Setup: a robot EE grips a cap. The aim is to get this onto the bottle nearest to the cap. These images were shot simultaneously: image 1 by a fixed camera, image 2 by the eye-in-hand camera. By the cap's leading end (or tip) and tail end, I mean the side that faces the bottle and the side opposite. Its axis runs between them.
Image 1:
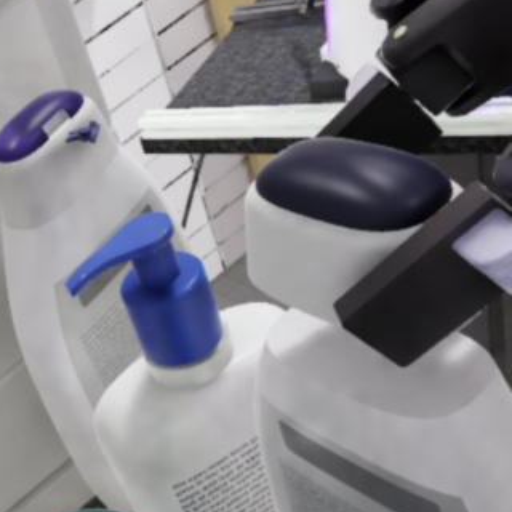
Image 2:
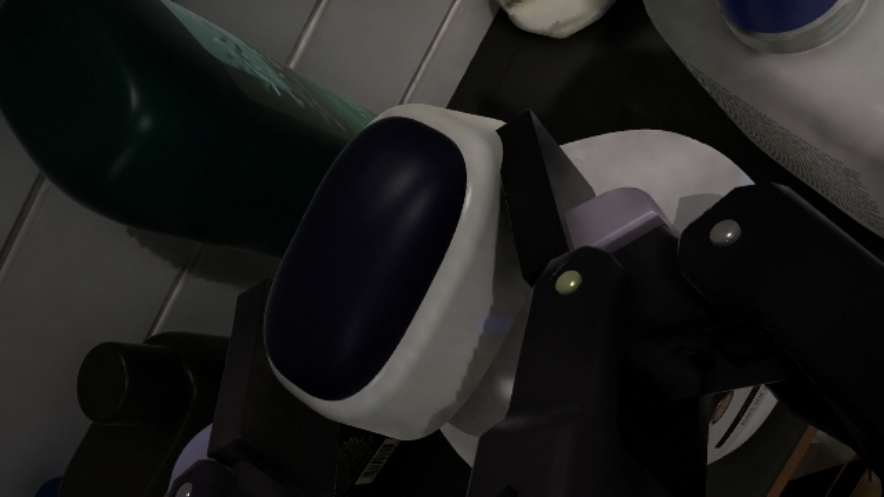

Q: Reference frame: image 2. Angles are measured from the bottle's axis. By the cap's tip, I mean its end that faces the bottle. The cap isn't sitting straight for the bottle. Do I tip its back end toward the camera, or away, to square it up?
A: Away
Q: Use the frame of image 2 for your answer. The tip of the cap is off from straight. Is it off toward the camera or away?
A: away
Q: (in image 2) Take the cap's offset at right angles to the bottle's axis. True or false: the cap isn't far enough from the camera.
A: False
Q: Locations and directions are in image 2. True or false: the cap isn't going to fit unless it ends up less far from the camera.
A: True
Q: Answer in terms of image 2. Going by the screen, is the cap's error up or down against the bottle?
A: The error is down on the screen.
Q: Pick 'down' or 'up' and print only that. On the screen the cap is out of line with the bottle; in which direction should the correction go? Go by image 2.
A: up
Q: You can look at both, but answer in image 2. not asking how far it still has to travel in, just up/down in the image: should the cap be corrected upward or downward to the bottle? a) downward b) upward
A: b
